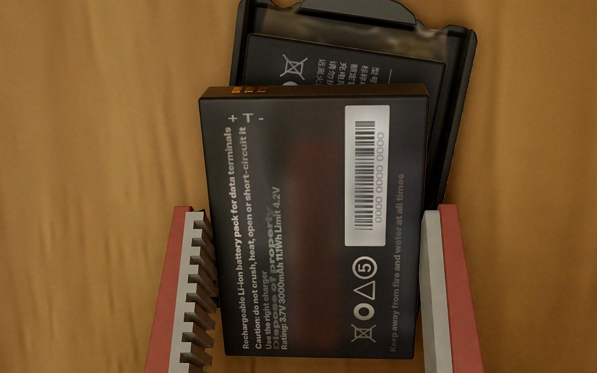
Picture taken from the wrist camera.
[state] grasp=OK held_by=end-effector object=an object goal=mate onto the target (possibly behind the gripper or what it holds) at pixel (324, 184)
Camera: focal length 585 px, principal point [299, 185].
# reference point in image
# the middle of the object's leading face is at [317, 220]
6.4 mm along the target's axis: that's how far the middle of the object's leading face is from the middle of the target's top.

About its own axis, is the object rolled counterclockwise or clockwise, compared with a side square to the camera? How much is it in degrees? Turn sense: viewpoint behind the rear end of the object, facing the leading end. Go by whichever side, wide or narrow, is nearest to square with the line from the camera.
Counterclockwise, 5°
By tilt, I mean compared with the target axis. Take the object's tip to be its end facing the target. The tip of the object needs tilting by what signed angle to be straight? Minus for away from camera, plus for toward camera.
-10°
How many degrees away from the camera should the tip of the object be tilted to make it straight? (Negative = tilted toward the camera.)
10°
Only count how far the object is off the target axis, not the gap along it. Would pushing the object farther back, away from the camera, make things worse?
Yes
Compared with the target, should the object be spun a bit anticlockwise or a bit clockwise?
clockwise
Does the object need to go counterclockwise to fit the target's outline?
No
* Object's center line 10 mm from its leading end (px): [315, 240]
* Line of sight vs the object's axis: 28°
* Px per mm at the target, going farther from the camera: 3.8
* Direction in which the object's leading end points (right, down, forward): [0.07, -0.41, 0.91]
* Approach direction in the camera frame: [0.08, -0.24, 0.97]
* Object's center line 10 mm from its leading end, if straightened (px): [315, 233]
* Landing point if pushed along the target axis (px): [318, 213]
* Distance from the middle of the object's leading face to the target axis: 8 mm
